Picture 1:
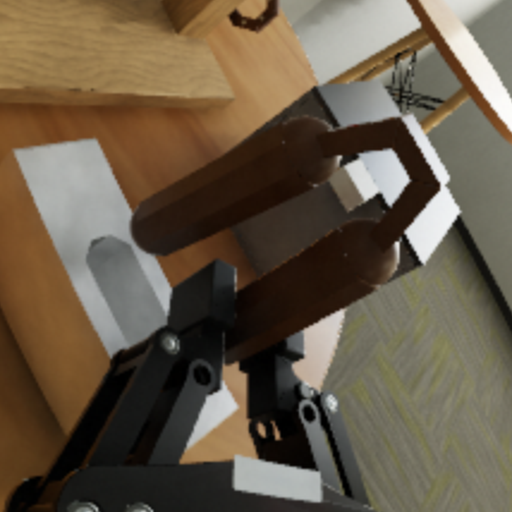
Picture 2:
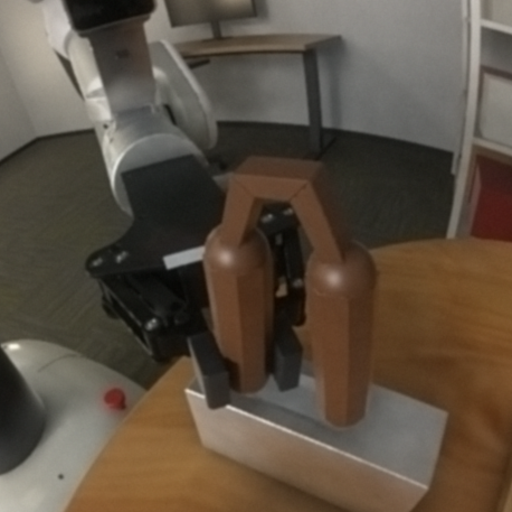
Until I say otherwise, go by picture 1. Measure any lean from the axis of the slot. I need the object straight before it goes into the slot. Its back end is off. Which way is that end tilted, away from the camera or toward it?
Away from the camera.

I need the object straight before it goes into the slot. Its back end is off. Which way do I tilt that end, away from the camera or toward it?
Toward the camera.

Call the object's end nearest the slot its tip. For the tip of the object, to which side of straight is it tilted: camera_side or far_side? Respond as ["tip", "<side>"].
["tip", "camera_side"]

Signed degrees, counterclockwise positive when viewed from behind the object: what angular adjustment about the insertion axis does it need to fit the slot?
-2

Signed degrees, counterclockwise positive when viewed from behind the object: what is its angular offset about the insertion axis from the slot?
+2

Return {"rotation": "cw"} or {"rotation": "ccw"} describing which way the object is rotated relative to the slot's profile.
{"rotation": "ccw"}

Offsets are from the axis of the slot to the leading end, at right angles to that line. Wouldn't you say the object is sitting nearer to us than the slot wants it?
No

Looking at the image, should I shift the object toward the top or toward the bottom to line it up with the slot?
Shift it toward the bottom of the image.

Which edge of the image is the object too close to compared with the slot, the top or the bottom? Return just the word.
top

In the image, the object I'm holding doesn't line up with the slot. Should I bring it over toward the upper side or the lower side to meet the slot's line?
lower
